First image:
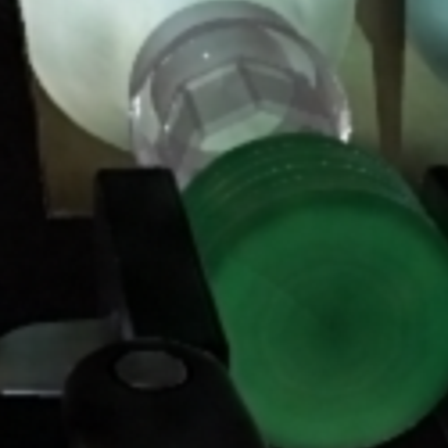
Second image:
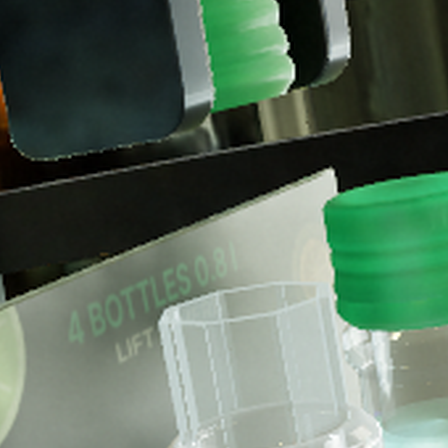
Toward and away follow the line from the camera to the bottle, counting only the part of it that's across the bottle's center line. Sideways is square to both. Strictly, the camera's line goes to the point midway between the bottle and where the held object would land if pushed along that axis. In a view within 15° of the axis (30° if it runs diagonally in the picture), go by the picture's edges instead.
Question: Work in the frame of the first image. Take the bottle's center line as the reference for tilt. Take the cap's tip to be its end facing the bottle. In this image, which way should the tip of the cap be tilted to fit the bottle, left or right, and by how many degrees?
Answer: Right, 2.3 degrees
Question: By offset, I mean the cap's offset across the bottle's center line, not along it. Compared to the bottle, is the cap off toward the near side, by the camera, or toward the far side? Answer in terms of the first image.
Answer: Toward the near side, 3 mm.
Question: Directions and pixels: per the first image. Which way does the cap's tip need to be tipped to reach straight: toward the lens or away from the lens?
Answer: Toward the lens, by 3.6°.
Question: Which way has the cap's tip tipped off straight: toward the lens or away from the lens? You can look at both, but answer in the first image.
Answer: Away from the lens, by 3.6°.
